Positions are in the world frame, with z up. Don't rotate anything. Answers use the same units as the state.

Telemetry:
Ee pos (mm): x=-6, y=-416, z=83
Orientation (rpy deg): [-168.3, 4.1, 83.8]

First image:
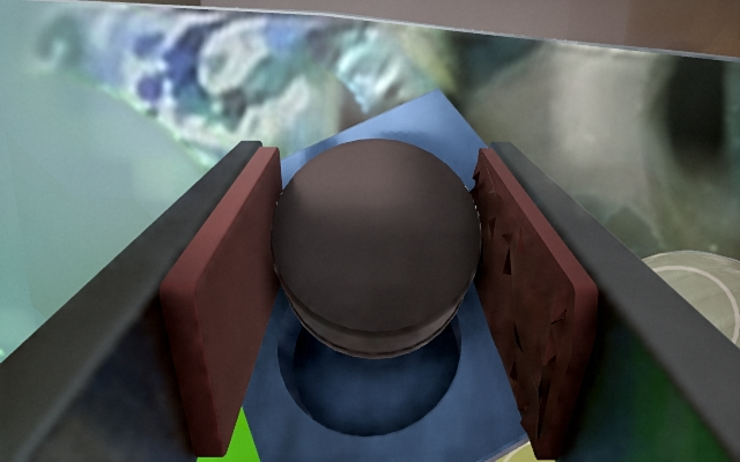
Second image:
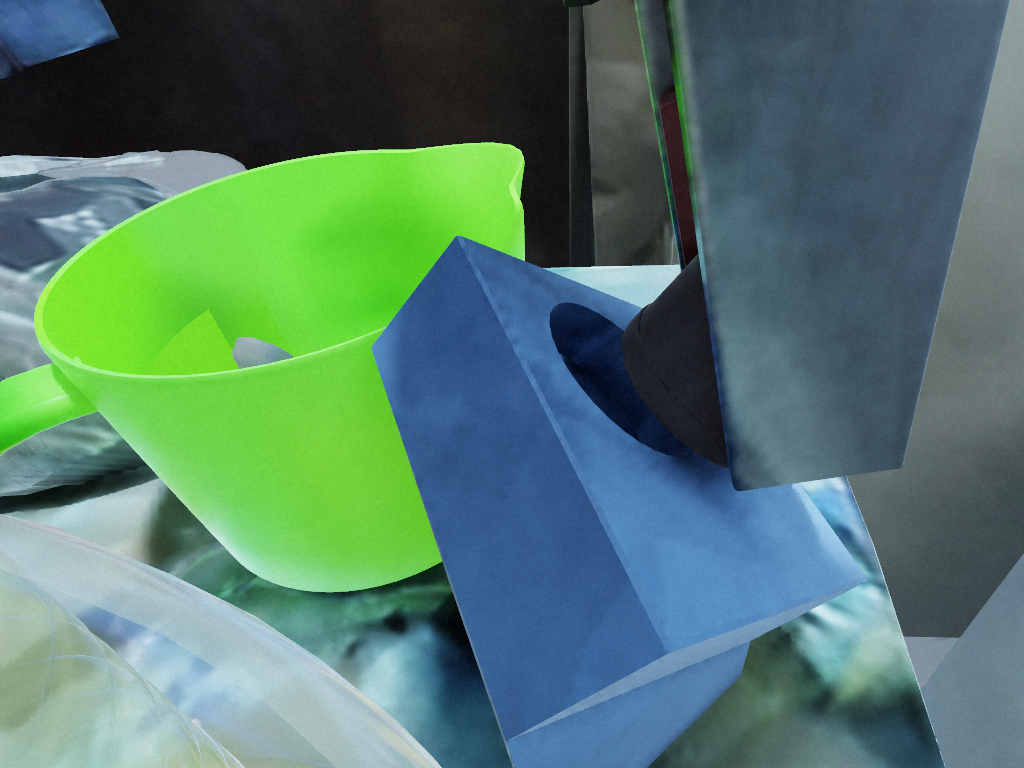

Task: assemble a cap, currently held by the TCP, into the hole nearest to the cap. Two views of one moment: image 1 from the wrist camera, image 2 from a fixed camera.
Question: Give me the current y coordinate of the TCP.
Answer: -416 mm
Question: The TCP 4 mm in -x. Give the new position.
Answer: x=-10, y=-416, z=83
